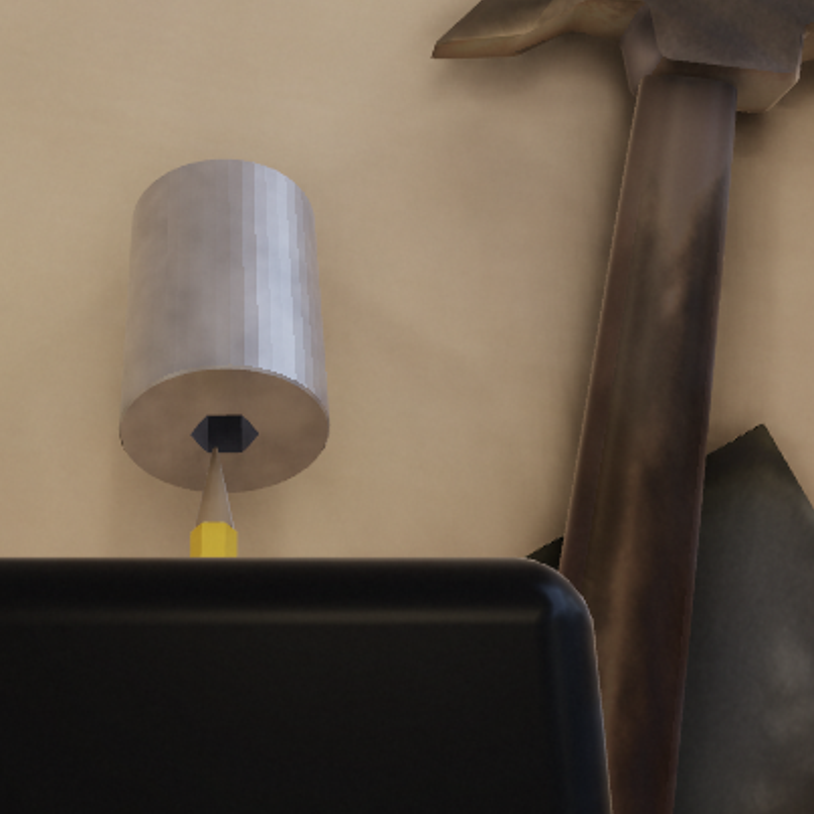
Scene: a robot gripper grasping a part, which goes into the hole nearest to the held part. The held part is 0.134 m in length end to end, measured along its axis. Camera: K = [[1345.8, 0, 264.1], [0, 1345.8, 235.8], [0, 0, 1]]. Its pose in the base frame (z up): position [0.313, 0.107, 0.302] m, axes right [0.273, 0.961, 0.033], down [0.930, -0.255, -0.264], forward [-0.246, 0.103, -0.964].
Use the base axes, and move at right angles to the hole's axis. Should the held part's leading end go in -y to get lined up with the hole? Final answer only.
No

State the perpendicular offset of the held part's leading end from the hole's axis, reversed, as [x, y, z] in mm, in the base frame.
[0.6, 1.6, -0.3]

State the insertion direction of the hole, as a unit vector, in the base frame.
[-0.84, 0.23, -0.49]

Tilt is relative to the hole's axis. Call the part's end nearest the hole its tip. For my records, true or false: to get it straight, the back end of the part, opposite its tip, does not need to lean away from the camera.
True

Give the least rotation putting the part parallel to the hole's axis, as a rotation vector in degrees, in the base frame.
[-2, -5, 1]

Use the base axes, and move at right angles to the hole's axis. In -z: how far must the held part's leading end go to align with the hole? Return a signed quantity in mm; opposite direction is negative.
0
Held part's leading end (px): [215, 448]
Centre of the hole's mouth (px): [224, 434]
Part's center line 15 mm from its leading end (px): [214, 526]
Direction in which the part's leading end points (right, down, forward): [-0.01, -0.77, 0.64]
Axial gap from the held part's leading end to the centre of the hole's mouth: 3 mm
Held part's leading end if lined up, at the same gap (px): [224, 449]
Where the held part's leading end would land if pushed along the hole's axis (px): [215, 433]
